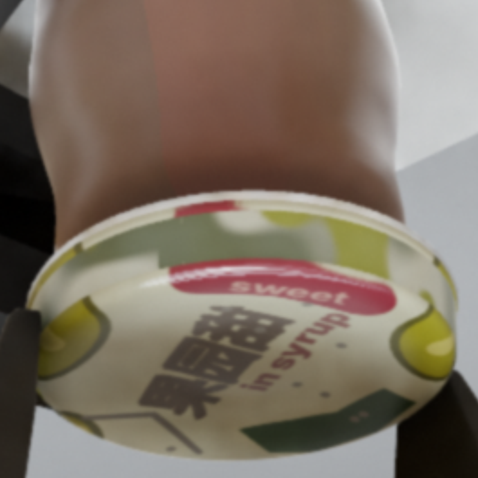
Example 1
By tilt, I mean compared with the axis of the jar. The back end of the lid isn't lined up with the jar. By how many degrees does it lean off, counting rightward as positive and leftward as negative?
-4°

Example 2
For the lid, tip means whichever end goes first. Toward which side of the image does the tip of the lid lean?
Right

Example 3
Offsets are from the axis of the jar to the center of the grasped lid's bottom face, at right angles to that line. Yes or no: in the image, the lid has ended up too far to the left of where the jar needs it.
No

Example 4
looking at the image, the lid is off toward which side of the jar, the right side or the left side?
the right side

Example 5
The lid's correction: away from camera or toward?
Away from the camera.

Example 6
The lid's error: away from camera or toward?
Toward the camera.

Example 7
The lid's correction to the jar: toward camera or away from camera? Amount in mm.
Away from camera, 6 mm.
